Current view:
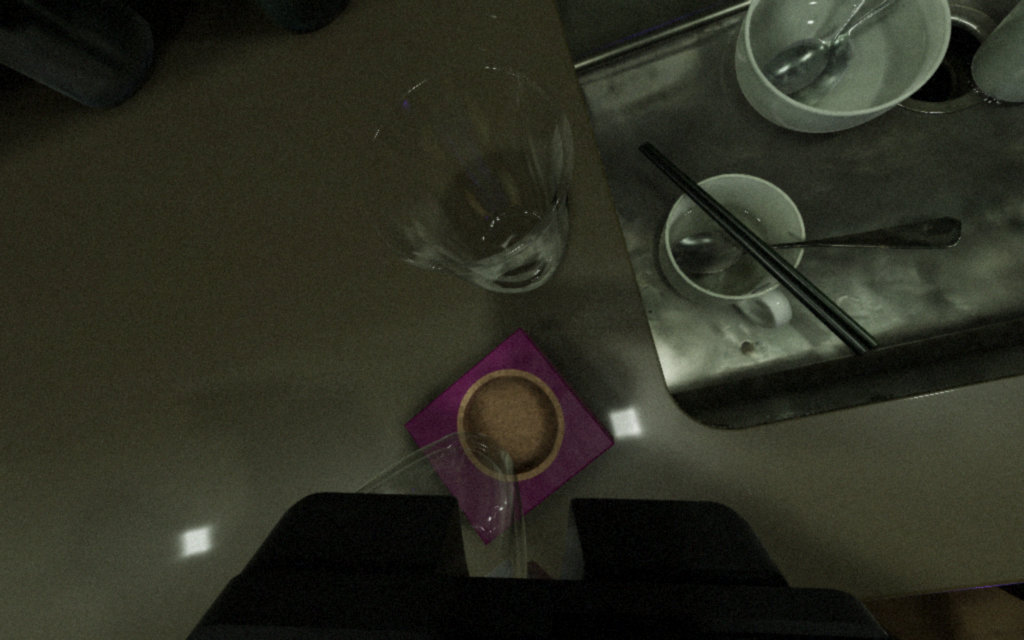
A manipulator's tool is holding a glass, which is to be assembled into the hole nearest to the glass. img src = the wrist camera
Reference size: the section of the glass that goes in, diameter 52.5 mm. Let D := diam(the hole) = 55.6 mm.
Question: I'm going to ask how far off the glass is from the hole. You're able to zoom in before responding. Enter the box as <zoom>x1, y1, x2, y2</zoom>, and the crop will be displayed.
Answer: <zoom>340, 310, 620, 590</zoom>
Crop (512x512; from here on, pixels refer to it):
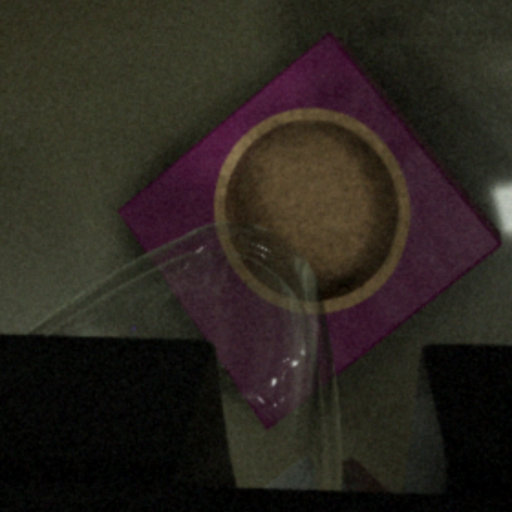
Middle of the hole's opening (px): (309, 209)
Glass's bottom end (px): (239, 297)
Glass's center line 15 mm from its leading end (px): (224, 329)
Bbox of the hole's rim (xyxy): [225, 120, 398, 301]
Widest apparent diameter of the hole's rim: 182 px
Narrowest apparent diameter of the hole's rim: 171 px
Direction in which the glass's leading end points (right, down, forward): [0.16, -0.18, 0.97]
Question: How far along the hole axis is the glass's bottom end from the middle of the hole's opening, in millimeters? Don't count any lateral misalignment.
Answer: Can't tell exactly when looking along the axis: about 16 to 41 mm. A side view would help.
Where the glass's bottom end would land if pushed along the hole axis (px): (272, 272)
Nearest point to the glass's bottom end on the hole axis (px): (282, 224)
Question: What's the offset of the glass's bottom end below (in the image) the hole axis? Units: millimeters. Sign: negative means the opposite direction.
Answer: 19.5
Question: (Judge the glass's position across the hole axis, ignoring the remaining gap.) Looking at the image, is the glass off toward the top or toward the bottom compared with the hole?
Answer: It's off toward the bottom of the image.
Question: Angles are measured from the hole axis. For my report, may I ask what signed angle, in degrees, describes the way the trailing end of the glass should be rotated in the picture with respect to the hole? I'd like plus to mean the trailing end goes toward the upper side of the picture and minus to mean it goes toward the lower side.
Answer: +18°
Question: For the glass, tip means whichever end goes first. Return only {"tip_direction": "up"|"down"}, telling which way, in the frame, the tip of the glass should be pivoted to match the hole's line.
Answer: {"tip_direction": "down"}
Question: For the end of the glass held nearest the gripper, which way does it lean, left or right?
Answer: right
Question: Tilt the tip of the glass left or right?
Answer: Right
